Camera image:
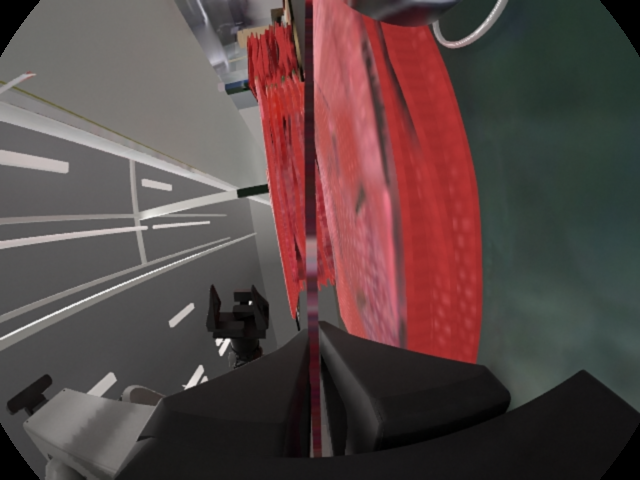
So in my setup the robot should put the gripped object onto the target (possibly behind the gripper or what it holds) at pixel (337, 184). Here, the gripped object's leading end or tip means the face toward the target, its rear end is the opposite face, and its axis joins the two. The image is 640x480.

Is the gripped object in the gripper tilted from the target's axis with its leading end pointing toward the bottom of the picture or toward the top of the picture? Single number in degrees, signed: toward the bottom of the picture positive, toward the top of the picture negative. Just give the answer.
+7.9

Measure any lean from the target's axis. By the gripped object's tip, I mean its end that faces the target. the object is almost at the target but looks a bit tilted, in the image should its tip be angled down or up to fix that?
its tip should be angled up.

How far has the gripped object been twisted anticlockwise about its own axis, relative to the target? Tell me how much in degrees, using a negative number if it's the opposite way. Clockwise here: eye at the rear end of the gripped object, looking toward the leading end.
+7.0

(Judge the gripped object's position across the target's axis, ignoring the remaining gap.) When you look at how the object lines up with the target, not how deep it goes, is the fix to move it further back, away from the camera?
Yes

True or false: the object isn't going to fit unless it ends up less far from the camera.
False

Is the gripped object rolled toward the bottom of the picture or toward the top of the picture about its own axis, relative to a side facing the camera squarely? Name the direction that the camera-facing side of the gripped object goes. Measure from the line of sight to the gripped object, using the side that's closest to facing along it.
up

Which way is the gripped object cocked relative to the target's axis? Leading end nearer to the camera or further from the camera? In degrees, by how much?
1.3° nearer
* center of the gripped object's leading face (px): (311, 237)
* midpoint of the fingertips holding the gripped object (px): (313, 338)
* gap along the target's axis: 23 mm
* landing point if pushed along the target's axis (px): (347, 231)
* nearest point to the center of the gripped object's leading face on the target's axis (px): (303, 189)
